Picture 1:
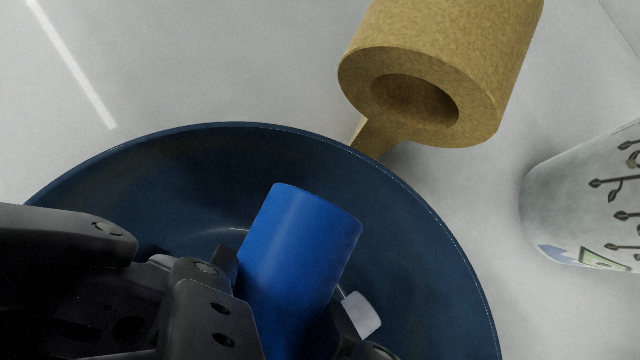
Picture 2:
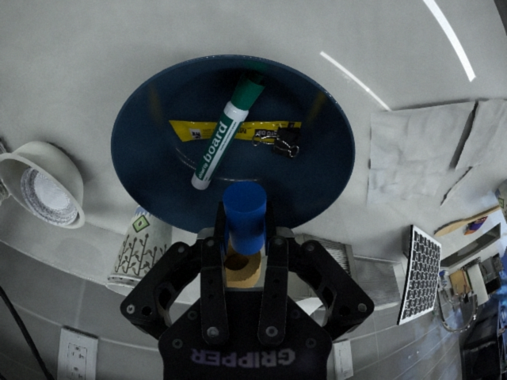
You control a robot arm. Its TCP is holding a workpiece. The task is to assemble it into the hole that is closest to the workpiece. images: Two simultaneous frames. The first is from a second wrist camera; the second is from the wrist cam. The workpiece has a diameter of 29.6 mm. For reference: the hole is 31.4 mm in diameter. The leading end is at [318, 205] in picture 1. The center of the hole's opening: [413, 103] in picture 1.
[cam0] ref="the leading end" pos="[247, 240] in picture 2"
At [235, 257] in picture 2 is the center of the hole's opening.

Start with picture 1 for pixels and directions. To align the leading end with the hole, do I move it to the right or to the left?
Right

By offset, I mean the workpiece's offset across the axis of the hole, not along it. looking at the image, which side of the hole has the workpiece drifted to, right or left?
left

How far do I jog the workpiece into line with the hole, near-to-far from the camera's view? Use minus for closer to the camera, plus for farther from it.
+6.2 mm

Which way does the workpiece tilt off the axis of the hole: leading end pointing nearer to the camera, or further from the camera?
Nearer
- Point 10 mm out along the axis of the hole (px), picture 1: [402, 128]
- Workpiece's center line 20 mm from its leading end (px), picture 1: [288, 266]
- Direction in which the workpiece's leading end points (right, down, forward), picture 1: [0.43, -0.88, 0.21]
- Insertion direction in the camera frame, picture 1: [0.42, -0.86, 0.28]
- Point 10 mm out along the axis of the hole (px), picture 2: [234, 253]
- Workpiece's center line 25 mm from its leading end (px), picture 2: [246, 225]
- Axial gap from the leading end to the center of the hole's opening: 47.5 mm
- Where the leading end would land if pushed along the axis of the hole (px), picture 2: [248, 259]
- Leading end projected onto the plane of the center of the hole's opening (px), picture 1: [379, 78]

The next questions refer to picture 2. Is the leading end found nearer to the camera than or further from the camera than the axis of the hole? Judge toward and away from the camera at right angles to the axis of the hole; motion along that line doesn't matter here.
Nearer

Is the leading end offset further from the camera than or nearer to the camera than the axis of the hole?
Nearer
